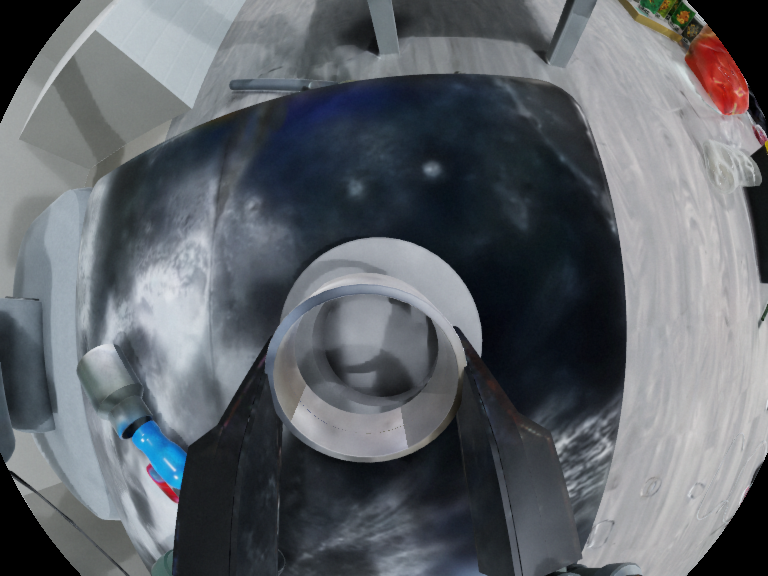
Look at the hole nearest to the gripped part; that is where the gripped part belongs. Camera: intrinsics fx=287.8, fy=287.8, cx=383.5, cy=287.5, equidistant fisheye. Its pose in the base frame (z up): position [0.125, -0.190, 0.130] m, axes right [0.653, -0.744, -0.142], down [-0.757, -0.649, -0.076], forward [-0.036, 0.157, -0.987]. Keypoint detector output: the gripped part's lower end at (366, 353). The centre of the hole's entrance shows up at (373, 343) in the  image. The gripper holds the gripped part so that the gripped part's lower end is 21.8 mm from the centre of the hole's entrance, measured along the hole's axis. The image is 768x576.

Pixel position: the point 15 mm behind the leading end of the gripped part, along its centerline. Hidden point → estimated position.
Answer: (365, 378)
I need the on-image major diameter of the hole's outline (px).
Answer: 130 px
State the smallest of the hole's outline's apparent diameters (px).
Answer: 127 px
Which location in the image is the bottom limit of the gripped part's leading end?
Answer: (367, 419)
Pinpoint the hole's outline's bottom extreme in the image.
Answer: (374, 406)
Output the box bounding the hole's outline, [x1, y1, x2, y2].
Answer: [312, 277, 440, 406]
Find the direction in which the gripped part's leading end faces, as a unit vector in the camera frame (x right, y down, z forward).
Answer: [-0.05, -0.16, 0.99]
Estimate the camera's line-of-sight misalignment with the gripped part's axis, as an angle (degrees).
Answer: 22°
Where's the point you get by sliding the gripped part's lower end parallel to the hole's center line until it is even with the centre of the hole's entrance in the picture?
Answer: (379, 344)
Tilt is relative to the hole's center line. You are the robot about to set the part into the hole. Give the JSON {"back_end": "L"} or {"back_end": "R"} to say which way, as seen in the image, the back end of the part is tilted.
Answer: {"back_end": "R"}
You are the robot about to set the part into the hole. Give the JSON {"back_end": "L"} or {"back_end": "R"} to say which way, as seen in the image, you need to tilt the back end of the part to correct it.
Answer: {"back_end": "L"}
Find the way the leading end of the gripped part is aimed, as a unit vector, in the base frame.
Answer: [0.05, 0.29, -0.95]
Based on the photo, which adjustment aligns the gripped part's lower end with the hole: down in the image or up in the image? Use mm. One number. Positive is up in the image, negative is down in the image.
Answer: 0
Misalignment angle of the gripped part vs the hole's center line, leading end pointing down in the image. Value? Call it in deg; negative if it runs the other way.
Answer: -13
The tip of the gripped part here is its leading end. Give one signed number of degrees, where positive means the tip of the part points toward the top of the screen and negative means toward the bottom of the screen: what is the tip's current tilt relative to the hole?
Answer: 13
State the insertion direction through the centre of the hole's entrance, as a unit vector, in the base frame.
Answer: [0.00, 0.00, -1.00]
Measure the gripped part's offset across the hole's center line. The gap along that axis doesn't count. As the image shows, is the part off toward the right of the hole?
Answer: Yes
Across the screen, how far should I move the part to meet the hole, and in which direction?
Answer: 2 mm to the left
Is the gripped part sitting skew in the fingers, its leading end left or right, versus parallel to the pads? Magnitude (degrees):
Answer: 0°
